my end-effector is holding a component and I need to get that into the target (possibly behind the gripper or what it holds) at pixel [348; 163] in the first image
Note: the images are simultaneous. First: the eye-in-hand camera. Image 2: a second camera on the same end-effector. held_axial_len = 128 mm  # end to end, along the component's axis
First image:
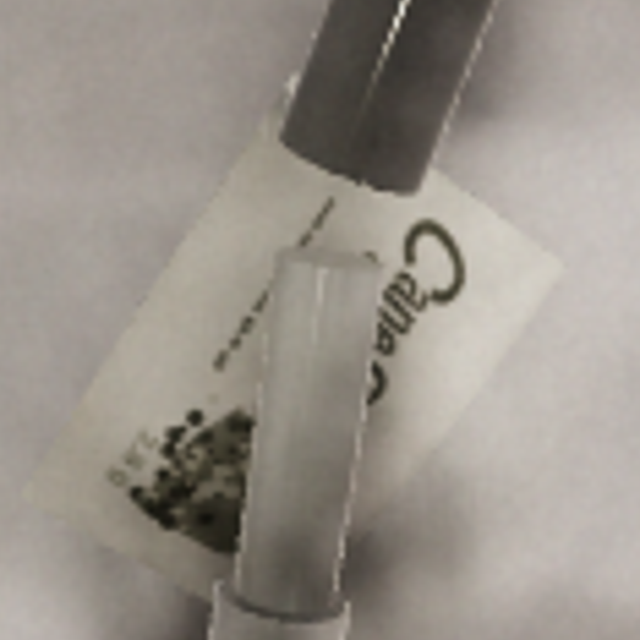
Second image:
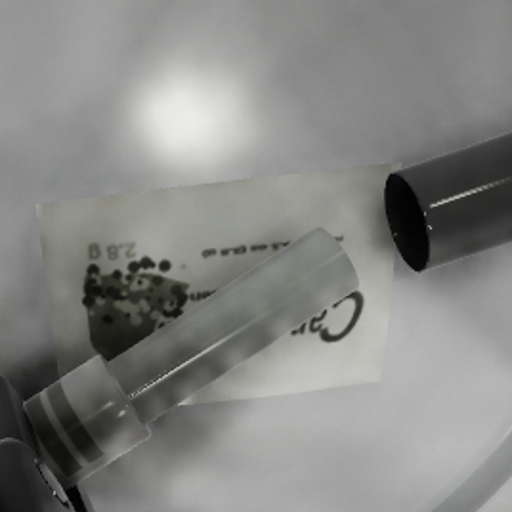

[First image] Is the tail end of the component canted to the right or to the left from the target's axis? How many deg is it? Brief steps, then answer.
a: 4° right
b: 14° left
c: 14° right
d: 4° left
Leading end at [330, 258]
30 mm back along its center line: [290, 541]
If it were straight, that would be at [226, 512]
The difference has a component of 69.9 px to the right
At about 9.52 px/mm, that's 69.9 / 9.52 = 7.3 mm
Its tail end leans asin(7.3 / 30) = 14° that way, so its leading end points to the left
Final answer: c
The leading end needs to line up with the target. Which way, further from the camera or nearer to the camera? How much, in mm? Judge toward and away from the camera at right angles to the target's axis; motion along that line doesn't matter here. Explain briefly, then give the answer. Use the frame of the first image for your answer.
The first image: leading end at [330, 258], target at [348, 163]
The second image: leading end at [335, 258], target at [405, 222]
Let g be the gap along the axis, d the offset away from the first image's camera, and s the offset to the right in the first image
s ≈ 1.7 mm
In the first image it looks 9.4 mm out along the axis: 0.98 g - 0.2 d = 9.4
In the second image it looks 10.1 mm out along the axis: 0.95 g + 0.32 d + 0.02 s = 10.1
Solving: g = 10.0 mm, d = 1.9 mm
Final answer: 1.9 mm nearer
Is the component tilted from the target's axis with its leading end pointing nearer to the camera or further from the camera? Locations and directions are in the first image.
Further
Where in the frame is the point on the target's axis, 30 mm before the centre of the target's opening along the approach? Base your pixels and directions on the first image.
[241, 431]
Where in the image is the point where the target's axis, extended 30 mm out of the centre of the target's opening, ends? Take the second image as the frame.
[199, 292]
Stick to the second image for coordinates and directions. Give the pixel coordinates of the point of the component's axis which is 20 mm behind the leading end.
[218, 334]
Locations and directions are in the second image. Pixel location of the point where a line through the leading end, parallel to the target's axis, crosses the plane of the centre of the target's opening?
[404, 235]
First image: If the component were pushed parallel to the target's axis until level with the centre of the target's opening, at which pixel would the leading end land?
[367, 166]
